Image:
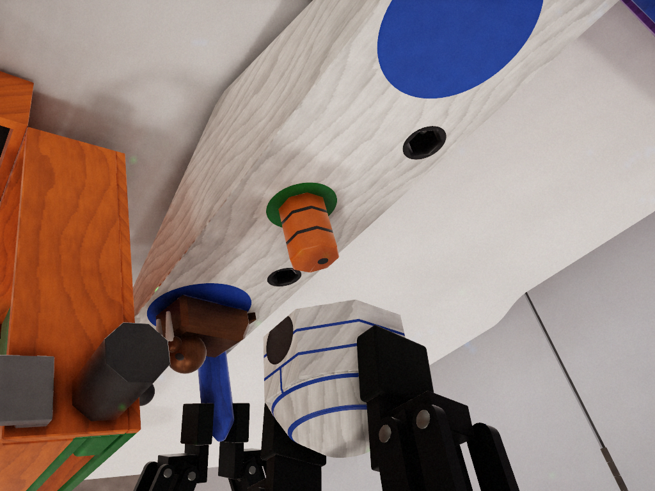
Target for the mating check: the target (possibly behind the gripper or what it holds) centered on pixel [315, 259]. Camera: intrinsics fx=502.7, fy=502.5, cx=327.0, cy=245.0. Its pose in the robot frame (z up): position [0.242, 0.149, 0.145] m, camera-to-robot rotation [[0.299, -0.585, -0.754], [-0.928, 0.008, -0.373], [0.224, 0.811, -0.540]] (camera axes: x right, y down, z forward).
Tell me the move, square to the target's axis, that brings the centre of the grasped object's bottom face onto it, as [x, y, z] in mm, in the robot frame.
[2.1, 0.7, 0.0]
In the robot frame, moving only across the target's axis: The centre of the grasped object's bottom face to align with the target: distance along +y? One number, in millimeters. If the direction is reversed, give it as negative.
0.7
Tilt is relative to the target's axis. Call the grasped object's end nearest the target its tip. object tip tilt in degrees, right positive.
7
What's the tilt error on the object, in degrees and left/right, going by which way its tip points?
7° right
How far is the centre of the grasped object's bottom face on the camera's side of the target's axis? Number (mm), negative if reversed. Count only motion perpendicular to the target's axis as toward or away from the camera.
-2.2
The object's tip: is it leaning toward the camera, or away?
away
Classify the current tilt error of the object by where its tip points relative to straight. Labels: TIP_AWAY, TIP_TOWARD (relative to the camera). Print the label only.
TIP_AWAY
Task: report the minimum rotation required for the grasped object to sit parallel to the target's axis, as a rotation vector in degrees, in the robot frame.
[9, -3, 0]
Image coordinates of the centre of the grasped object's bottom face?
[335, 338]
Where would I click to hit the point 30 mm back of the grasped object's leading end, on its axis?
[348, 445]
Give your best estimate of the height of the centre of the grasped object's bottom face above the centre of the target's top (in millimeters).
25.9 mm
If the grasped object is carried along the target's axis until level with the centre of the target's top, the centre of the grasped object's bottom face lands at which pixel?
[315, 263]
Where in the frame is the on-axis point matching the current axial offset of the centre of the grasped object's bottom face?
[335, 335]
